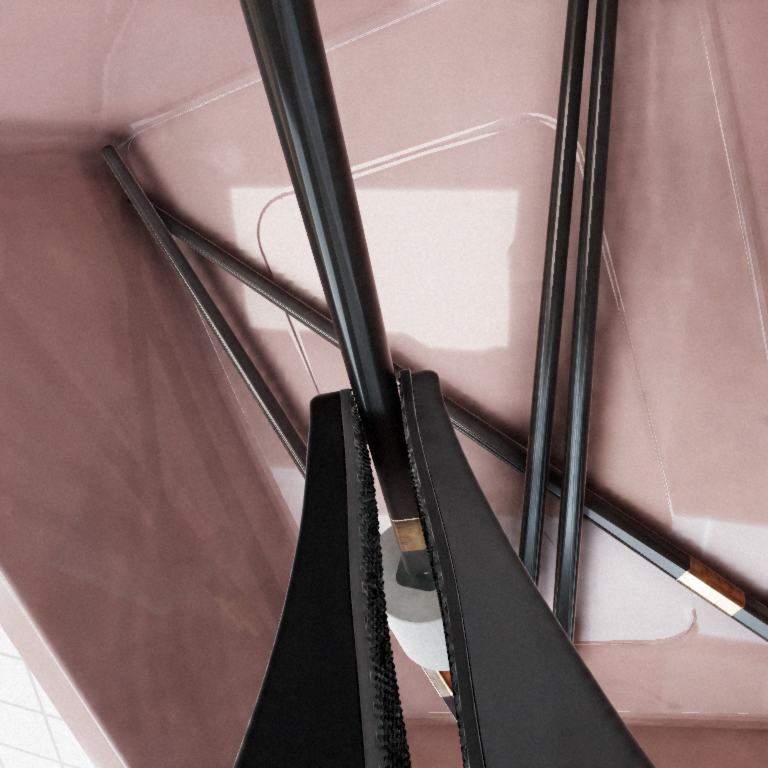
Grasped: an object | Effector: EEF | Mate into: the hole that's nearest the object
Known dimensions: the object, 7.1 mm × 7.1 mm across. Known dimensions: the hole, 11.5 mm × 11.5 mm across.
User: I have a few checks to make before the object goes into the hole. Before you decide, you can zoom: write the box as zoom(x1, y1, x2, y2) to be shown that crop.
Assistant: zoom(380, 500, 490, 610)
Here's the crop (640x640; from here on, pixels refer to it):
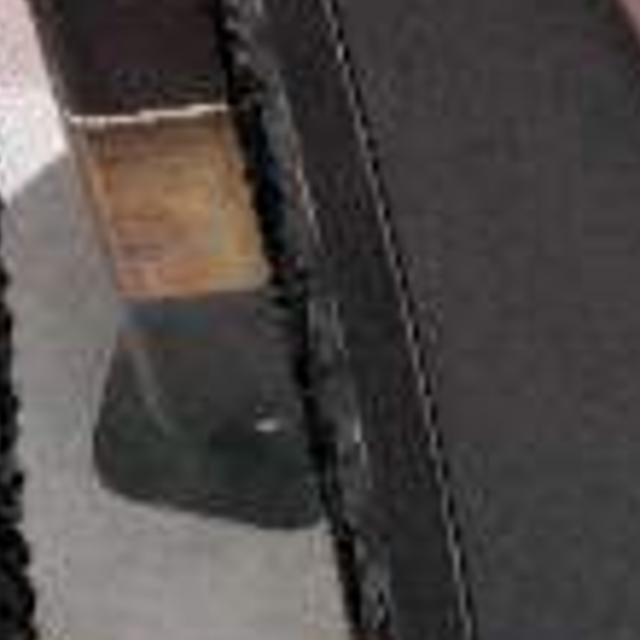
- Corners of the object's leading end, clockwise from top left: (138,283), (297,264), (315,422), (153,441)
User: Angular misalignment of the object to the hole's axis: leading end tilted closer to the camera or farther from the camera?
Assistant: Farther
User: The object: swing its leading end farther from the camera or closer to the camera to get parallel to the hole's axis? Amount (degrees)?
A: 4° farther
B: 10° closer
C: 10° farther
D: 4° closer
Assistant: D
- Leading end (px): (226,352)
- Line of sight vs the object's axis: 18°
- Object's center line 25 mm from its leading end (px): (173,145)
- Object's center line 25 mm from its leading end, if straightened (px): (131,112)
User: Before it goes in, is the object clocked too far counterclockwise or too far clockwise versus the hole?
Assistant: counterclockwise
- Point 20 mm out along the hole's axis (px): (163,209)
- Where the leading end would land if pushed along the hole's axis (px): (237,380)
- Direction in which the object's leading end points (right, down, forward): [0.12, 0.52, 0.85]
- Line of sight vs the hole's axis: 22°
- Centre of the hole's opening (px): (235,390)
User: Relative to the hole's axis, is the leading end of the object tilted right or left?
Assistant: Left
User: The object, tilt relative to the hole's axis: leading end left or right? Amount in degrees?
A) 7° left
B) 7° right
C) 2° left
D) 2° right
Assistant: C
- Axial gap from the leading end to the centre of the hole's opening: 3.4 mm
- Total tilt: 5°
